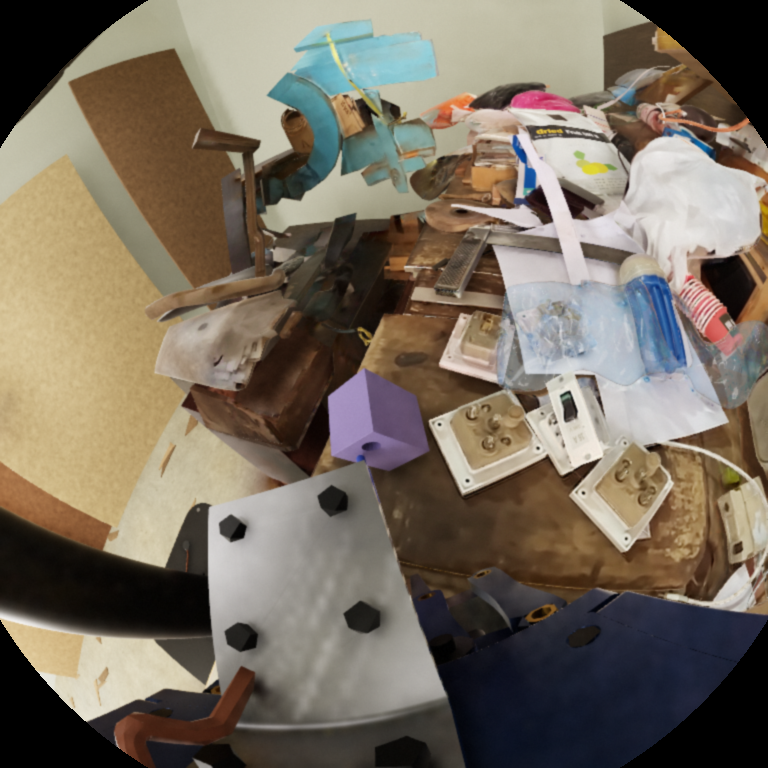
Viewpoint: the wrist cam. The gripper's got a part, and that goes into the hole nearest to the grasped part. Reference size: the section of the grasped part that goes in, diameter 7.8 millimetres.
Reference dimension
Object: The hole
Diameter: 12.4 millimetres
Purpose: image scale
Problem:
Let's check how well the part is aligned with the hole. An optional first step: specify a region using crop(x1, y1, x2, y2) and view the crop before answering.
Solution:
crop(320, 400, 420, 500)
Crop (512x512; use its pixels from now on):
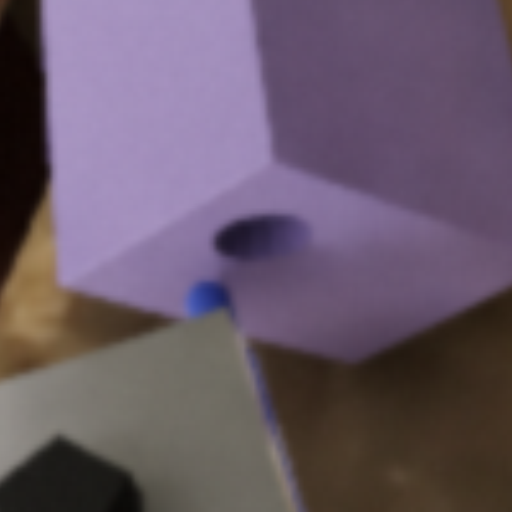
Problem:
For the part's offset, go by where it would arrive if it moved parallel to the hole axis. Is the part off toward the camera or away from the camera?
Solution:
away from the camera
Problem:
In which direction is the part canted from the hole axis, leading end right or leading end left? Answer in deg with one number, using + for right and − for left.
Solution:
-7
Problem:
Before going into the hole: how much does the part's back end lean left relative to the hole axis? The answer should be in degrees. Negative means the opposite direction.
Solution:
-7
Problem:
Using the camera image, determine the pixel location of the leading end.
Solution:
(205, 291)
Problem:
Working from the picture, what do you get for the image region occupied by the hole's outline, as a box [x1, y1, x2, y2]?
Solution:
[212, 214, 312, 260]
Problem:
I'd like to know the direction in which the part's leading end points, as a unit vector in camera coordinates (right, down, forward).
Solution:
[-0.27, -0.62, 0.74]
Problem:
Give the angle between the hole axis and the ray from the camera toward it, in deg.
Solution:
64
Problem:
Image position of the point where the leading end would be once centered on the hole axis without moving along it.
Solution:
(264, 250)
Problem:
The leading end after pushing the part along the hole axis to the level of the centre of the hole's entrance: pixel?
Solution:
(203, 279)
